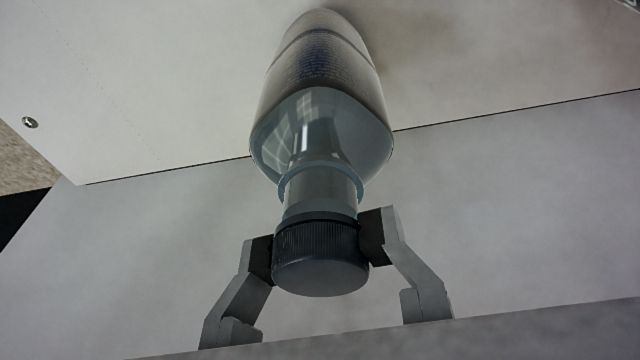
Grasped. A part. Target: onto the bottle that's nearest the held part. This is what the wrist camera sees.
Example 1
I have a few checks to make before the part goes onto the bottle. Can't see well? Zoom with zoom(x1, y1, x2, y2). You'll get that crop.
zoom(250, 180, 390, 320)
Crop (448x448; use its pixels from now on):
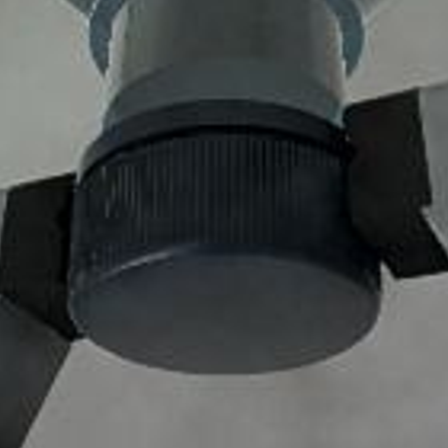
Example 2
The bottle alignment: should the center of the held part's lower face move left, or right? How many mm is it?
0 mm
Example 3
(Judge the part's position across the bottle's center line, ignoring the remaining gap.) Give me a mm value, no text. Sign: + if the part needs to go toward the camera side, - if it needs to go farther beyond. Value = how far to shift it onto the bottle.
5
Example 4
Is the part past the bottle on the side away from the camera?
Yes
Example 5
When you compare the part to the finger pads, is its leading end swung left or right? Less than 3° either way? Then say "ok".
ok
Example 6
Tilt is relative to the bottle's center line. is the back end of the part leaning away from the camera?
yes
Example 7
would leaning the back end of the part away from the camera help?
no
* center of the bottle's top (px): [225, 138]
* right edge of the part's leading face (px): [373, 183]
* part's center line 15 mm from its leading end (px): [225, 290]
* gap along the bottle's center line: 4 mm
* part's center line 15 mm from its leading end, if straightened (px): [225, 286]
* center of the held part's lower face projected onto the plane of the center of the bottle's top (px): [225, 160]
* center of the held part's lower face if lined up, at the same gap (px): [225, 160]
